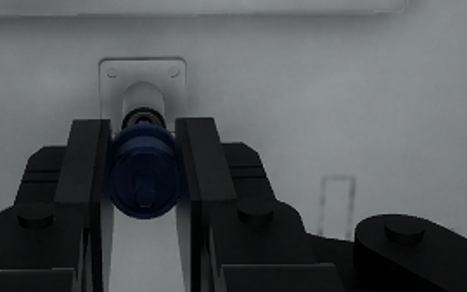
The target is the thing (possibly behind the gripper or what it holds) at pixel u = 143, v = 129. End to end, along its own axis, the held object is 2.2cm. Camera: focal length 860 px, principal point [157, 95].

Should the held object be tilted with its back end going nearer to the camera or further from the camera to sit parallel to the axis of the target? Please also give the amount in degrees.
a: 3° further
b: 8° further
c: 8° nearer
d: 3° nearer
b
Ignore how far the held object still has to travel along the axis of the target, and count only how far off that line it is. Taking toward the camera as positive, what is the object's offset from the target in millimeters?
-5 mm
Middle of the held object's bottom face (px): [144, 159]
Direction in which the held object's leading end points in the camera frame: [-0.02, -0.21, 0.98]
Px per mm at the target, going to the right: 5.3
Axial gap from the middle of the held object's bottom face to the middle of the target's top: 2 mm
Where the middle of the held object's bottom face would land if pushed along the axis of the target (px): [144, 154]
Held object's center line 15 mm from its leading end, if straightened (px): [145, 194]
